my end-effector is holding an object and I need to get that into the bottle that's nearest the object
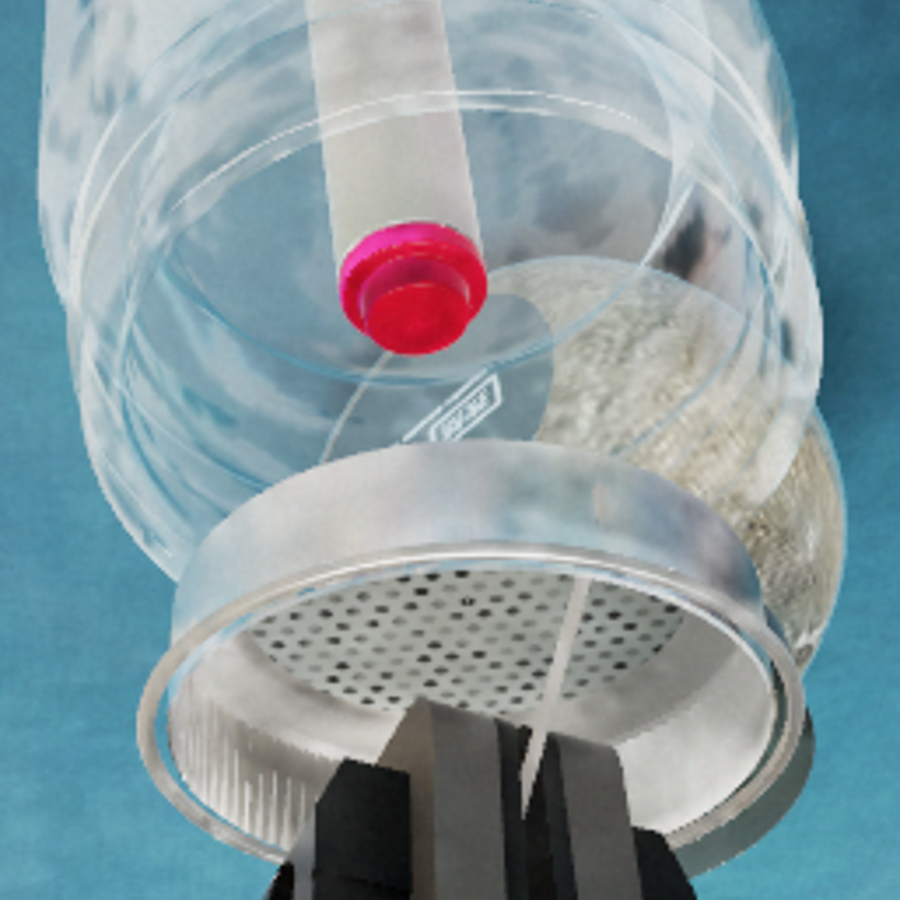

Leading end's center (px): (467, 596)
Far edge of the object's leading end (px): (496, 734)
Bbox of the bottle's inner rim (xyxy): [116, 114, 791, 642]
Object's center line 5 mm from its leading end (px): (469, 649)
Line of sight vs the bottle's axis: 39°
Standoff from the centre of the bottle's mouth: 9.9 mm
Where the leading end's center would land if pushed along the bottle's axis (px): (454, 515)
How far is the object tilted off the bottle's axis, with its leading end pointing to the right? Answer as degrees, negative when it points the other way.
6
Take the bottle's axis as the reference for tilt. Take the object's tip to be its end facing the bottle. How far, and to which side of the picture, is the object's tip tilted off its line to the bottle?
6° to the right
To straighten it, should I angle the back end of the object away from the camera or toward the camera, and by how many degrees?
Toward the camera, 11 degrees
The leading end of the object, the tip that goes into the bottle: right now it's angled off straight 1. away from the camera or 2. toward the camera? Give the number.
2
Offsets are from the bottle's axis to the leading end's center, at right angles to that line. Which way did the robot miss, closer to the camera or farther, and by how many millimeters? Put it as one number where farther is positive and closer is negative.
+11.2 mm
